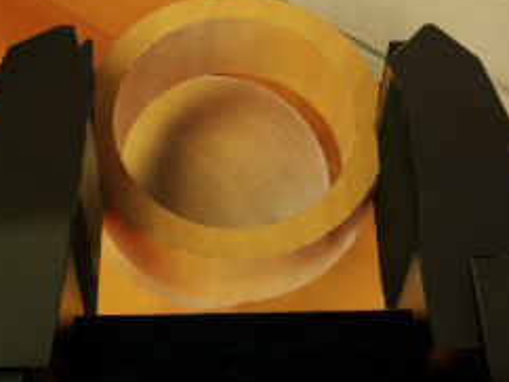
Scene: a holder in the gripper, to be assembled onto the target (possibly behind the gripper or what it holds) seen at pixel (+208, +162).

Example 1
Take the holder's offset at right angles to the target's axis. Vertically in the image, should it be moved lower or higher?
Higher
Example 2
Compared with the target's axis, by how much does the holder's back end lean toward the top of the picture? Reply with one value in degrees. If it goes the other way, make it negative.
13
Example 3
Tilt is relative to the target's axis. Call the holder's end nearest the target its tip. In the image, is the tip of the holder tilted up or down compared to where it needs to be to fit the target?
down
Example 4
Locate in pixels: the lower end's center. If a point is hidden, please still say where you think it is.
(231, 167)
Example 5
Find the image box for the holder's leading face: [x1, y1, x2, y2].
[91, 49, 372, 302]
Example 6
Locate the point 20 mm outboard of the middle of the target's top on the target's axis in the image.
(211, 130)
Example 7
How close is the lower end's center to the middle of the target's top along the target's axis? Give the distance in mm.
Unclear from nearly end-on: roughly 8 to 28 mm. A side view would settle it.
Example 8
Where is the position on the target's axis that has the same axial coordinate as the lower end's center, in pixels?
(210, 137)
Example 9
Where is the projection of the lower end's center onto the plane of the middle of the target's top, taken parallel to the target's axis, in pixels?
(227, 190)
